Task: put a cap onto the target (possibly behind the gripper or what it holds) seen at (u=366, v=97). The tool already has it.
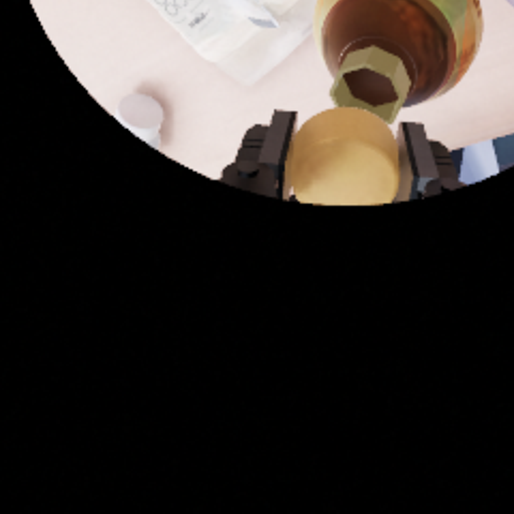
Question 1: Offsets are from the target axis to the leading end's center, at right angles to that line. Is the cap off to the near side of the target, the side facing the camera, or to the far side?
far
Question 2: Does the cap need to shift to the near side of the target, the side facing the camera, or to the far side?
near
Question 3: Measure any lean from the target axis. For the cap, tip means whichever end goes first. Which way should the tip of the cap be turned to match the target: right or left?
Right
